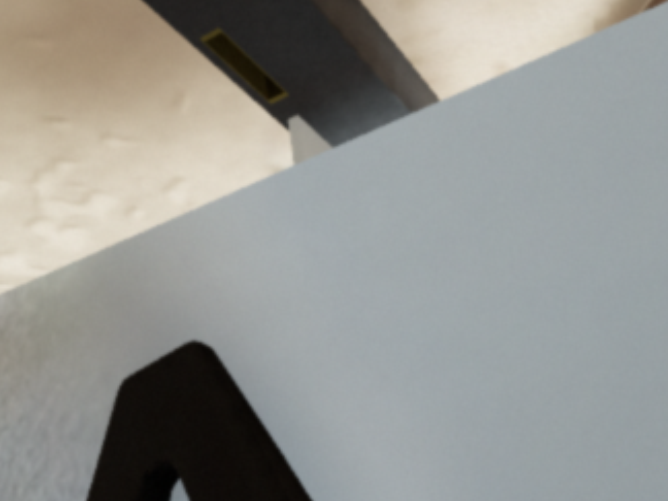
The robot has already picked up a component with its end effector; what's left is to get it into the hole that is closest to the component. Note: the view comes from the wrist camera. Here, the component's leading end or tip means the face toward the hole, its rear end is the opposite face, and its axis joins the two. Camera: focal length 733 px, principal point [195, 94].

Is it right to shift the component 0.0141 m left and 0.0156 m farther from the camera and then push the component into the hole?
No. That move goes the wrong way. Move the component 0.0141 m left and 0.0156 m closer to the camera. Then push it straight in.

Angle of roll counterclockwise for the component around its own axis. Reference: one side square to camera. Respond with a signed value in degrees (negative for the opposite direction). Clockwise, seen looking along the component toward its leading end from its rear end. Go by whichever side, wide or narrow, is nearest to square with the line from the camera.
24.6
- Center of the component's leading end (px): [319, 142]
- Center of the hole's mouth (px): [246, 68]
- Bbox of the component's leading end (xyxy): [287, 115, 349, 166]
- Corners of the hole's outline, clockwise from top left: [204, 42], [221, 32], [284, 92], [268, 100]
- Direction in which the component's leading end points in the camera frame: [-0.03, -0.76, 0.65]
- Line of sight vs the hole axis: 47.4 degrees

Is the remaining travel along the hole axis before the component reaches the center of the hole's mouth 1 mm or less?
No
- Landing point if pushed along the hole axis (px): [311, 101]
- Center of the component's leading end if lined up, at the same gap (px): [251, 110]
